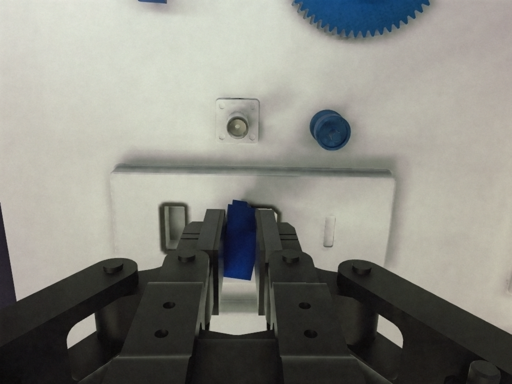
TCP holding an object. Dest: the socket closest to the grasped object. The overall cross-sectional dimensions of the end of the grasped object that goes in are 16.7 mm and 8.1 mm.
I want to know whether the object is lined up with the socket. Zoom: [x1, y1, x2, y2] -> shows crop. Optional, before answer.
[170, 130, 310, 270]
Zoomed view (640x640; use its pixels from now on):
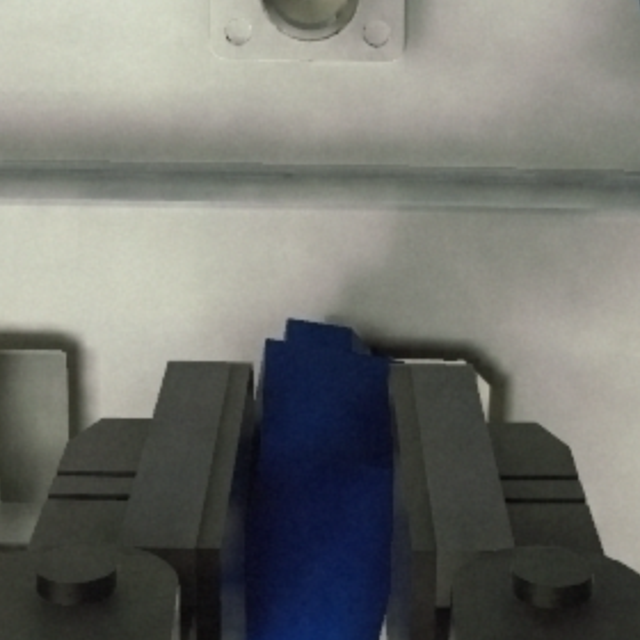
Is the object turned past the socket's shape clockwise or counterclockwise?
clockwise
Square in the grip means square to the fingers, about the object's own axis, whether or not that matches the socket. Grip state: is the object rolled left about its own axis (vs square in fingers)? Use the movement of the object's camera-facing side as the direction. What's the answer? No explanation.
No
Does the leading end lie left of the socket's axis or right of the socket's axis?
Left
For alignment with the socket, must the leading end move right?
Yes
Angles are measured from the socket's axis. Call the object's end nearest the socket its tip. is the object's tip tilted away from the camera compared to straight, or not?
no
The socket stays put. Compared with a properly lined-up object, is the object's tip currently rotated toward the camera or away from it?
The tip is rotated 9° toward the camera.
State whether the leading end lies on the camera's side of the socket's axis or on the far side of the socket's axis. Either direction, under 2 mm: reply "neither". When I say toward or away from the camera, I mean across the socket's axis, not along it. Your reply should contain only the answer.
Camera's side
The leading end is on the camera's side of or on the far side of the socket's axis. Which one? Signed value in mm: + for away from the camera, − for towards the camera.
-7.5
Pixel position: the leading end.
(314, 404)
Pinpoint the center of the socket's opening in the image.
(426, 460)
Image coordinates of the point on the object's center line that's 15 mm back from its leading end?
(315, 497)
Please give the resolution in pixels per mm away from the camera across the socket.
9.9
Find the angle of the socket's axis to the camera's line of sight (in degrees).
24
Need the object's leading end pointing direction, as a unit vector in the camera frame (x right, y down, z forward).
[-0.04, -0.46, 0.89]
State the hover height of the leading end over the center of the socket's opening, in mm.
3.3
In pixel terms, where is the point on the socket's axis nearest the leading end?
(428, 475)
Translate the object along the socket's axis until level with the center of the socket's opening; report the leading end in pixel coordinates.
(315, 390)
